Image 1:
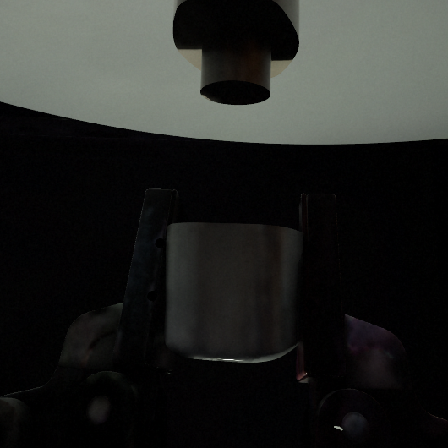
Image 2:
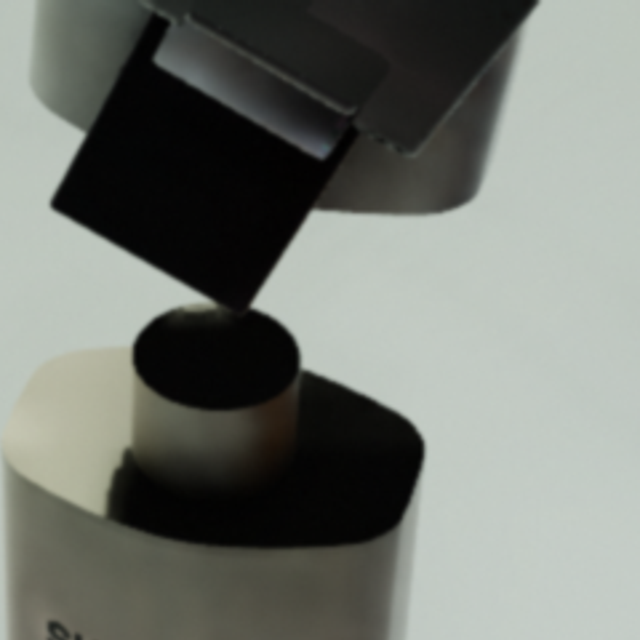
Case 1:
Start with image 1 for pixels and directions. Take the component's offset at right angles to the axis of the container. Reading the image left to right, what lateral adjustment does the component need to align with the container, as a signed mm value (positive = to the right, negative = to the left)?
-1.5 mm
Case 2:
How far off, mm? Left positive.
-1.5 mm
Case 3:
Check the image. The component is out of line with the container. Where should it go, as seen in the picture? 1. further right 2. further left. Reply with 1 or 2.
2
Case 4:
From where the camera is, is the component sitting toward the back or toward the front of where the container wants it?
front
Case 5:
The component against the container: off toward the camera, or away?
toward the camera
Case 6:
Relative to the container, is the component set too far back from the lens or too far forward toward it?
Too far forward toward the lens, 5.0 mm.
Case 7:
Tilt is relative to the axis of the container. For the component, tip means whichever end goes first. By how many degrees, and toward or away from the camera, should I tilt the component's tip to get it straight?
6 degrees, toward the camera.
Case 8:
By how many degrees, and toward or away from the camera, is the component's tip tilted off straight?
6 degrees, away from the camera.
